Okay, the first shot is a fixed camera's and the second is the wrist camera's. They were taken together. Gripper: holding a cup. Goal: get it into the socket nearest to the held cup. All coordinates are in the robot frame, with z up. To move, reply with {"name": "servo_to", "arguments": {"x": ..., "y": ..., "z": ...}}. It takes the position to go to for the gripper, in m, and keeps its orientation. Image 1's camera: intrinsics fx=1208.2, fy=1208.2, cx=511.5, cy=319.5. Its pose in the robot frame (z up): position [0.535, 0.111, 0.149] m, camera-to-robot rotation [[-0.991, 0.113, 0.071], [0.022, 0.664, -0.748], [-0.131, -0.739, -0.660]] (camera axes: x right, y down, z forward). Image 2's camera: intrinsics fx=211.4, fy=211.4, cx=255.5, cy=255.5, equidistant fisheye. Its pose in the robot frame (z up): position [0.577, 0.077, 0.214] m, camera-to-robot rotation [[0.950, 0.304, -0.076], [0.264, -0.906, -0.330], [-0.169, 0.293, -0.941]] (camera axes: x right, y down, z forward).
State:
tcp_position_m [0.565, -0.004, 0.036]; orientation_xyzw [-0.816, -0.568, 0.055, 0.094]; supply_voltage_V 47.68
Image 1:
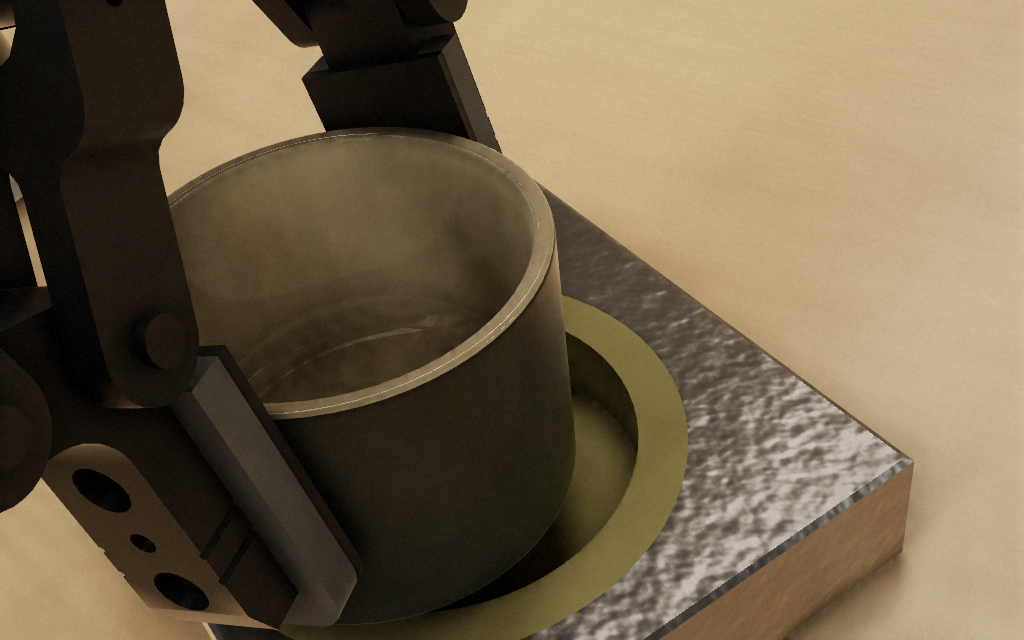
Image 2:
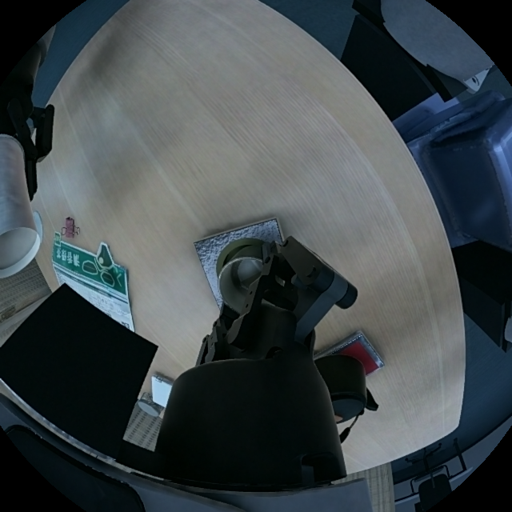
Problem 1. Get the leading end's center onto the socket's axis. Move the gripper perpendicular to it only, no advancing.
{"name": "servo_to", "arguments": {"x": 0.557, "y": -0.009, "z": 0.036}}

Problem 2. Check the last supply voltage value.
47.68 V
